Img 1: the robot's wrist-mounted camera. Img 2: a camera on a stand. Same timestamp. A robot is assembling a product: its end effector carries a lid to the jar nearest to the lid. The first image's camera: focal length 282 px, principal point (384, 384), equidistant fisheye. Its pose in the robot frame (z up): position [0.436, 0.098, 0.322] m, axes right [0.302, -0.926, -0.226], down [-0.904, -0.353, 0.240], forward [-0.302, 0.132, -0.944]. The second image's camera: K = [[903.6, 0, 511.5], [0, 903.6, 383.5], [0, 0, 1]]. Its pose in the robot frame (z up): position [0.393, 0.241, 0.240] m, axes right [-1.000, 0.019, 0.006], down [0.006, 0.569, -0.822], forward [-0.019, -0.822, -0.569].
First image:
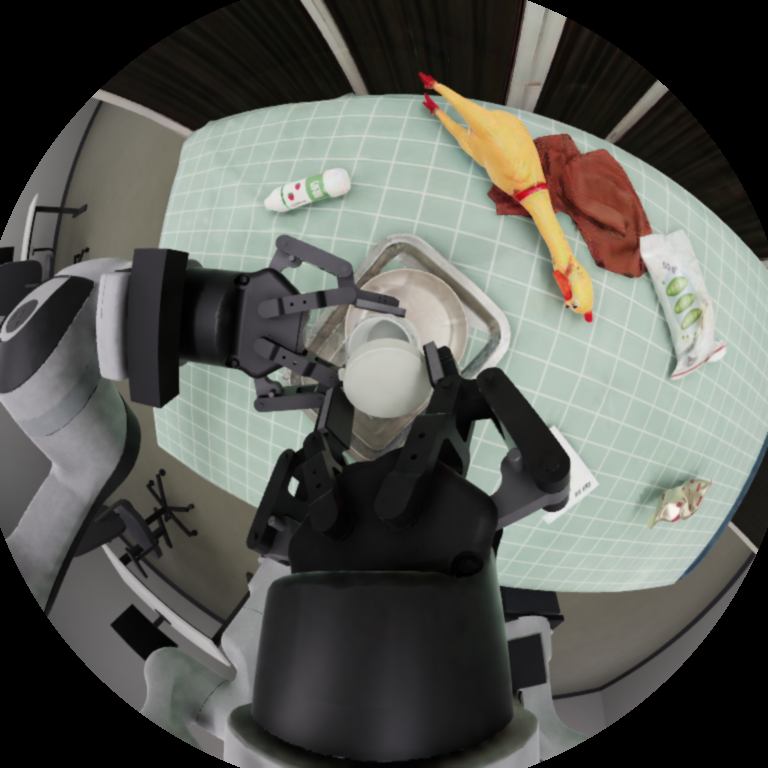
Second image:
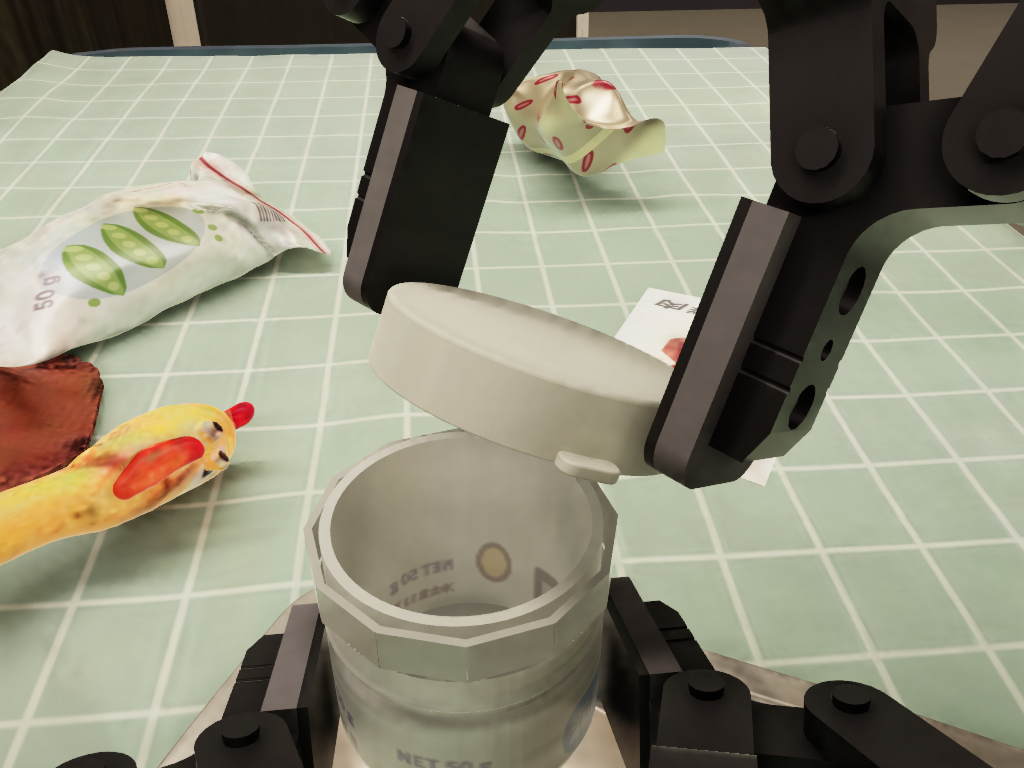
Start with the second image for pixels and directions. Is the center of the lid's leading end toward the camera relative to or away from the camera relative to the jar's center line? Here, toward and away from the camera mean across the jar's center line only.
Away
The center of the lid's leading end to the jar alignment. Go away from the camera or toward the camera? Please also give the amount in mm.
Toward, 10 mm
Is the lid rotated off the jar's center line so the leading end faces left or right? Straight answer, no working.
Left
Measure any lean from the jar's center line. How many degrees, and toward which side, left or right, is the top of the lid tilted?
18 degrees, right
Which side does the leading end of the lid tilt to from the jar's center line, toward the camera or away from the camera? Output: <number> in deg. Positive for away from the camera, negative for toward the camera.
-20
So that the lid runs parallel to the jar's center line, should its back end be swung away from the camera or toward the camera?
Toward
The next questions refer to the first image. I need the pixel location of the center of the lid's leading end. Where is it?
(384, 375)
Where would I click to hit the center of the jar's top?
(379, 350)
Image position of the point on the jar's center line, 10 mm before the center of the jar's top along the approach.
(375, 352)
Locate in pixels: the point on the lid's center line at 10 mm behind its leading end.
(384, 385)
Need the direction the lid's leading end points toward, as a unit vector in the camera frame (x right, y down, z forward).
[0.00, -0.61, 0.79]
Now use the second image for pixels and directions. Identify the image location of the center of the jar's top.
(462, 514)
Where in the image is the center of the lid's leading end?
(528, 407)
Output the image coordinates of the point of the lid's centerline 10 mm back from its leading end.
(548, 349)
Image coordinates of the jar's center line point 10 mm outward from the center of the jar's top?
(460, 467)
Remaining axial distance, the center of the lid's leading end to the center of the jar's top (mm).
14 mm
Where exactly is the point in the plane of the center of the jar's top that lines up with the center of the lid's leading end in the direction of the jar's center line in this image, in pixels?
(527, 473)
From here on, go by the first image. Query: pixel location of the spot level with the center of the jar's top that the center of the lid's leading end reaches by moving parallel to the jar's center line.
(388, 370)
